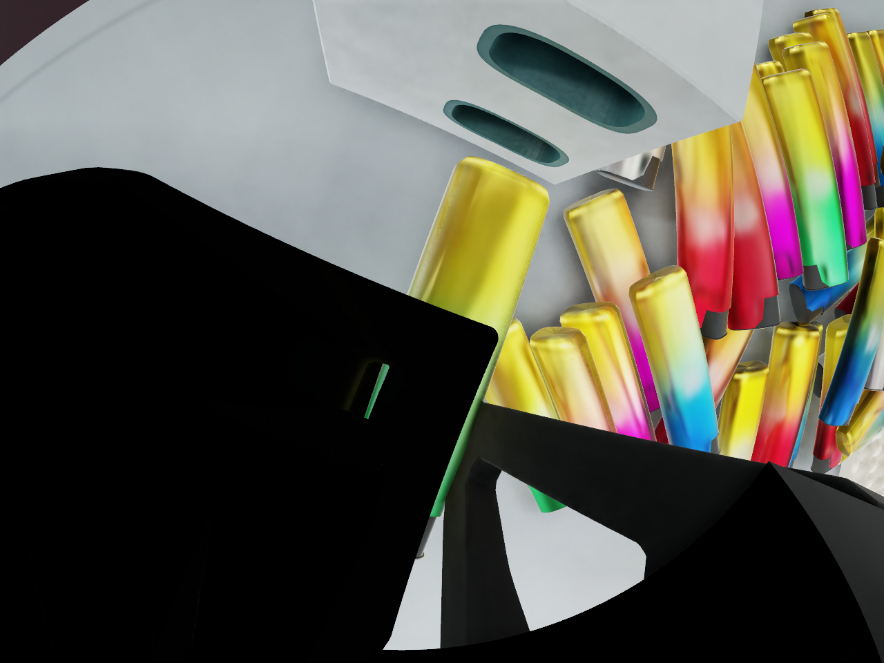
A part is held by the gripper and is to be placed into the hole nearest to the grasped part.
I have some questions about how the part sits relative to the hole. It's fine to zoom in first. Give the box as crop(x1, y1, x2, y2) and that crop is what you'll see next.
crop(380, 10, 750, 380)
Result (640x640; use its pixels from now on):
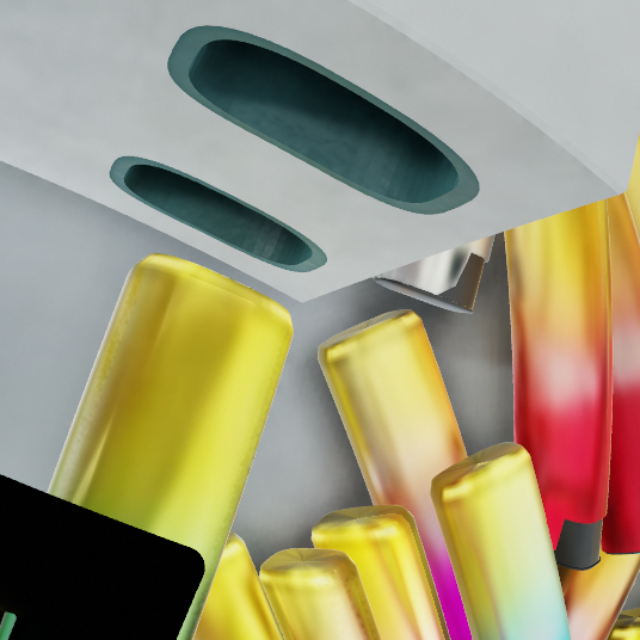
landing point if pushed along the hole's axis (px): [241, 230]
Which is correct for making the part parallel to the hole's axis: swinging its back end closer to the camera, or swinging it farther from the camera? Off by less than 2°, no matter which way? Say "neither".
farther
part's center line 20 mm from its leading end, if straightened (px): [152, 436]
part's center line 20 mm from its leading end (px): [164, 438]
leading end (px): [217, 286]
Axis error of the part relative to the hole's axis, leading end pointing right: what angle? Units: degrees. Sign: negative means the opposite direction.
-3.8
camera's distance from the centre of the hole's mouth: 9.8 cm
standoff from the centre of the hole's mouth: 8.0 mm
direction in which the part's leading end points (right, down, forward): [0.33, -0.94, 0.04]
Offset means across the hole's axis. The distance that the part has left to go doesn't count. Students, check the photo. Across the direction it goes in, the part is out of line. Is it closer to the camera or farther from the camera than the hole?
Farther
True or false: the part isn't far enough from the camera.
False
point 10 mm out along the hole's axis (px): [186, 287]
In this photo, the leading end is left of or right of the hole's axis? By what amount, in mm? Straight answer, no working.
3.3 mm right
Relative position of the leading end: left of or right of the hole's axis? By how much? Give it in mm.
3.3 mm right
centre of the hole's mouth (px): [217, 216]
